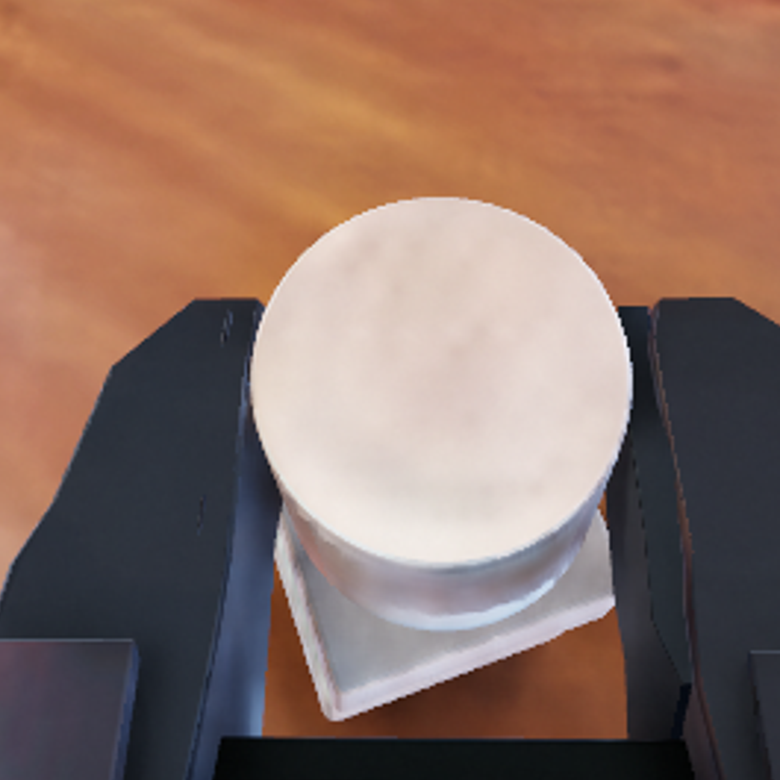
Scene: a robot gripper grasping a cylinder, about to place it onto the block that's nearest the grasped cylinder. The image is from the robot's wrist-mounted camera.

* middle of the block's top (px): x=435, y=498
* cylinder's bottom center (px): x=440, y=466
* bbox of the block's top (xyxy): [246, 320, 635, 701]
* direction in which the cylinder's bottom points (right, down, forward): [0.04, 0.50, 0.87]
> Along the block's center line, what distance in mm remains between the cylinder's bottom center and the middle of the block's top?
Can't tell exactly when looking along the axis: probably 6 to 22 mm. A side view would settle it.
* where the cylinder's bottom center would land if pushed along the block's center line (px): x=433, y=495
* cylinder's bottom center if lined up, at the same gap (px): x=443, y=469
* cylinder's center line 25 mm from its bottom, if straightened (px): x=460, y=385
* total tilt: 4 degrees
